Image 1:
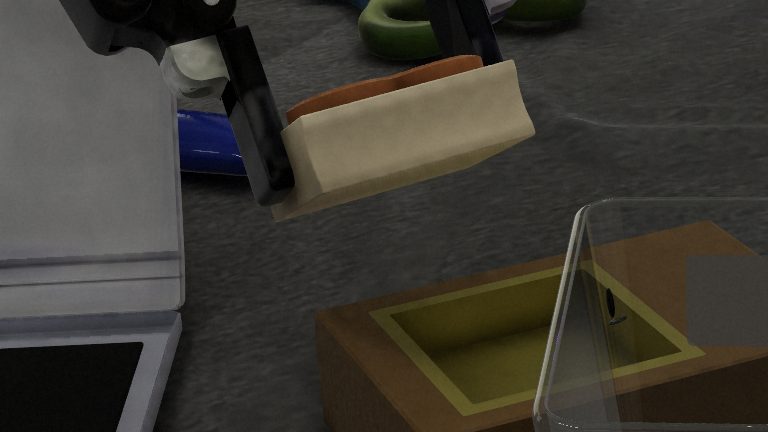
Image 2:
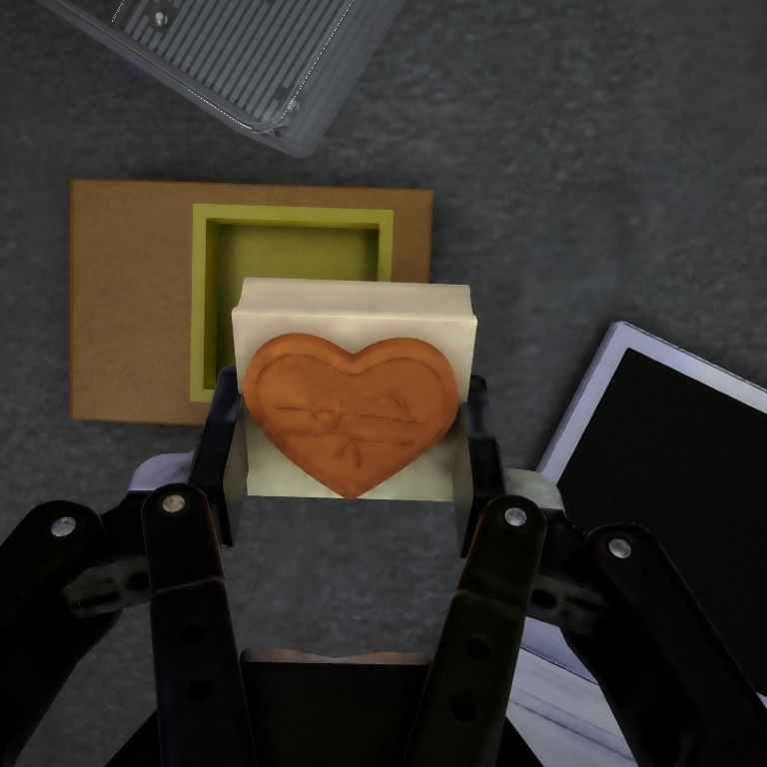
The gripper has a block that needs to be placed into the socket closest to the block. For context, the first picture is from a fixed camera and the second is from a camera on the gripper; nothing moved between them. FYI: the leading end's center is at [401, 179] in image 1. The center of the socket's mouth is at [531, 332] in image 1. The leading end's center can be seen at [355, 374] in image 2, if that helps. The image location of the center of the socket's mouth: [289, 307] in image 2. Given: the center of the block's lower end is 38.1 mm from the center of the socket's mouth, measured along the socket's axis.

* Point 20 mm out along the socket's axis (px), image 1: [527, 255]
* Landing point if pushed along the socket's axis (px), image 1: [412, 327]
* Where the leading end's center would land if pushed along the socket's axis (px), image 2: [366, 364]
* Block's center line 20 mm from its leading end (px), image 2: [352, 422]

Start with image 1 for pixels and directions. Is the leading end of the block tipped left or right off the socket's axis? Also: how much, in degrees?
Right, 13°

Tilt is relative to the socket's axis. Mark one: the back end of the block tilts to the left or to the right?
left
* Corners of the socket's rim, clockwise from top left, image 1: [389, 314], [583, 268], [682, 351], [473, 404]
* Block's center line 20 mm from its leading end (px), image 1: [376, 97]

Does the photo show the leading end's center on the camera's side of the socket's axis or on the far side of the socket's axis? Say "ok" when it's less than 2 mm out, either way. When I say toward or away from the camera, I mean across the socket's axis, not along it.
Far side

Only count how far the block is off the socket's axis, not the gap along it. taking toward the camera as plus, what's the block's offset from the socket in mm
-7 mm

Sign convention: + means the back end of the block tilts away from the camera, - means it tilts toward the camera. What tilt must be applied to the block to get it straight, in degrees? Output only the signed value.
-26

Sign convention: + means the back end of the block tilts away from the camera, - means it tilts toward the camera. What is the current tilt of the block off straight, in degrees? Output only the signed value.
+26

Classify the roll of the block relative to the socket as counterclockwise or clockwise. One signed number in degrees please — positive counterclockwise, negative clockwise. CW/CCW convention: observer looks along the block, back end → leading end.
-1

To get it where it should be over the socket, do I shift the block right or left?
right

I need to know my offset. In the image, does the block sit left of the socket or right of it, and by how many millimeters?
Left of it, 28 mm
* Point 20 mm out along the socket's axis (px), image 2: [277, 305]

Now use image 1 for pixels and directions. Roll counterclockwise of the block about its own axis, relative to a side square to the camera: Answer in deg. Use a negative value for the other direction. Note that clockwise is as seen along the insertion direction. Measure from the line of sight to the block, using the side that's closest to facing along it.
17
